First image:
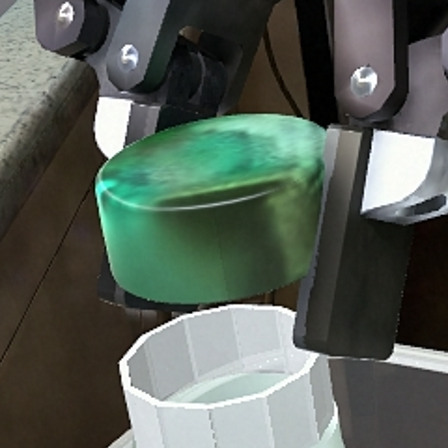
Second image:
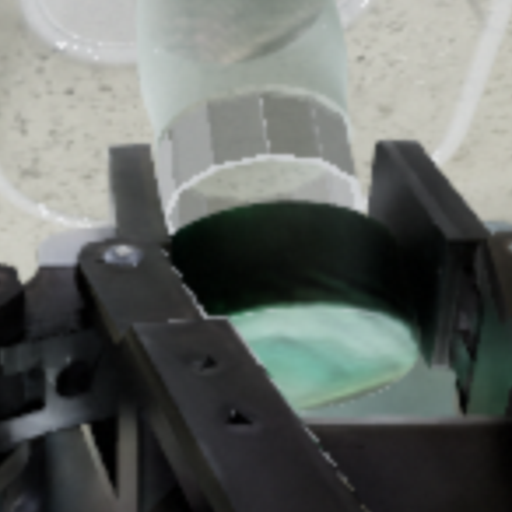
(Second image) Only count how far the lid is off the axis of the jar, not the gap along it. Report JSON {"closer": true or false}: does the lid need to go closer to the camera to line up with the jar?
{"closer": false}
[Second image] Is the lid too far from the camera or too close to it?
Too close to the camera, by 8 mm.
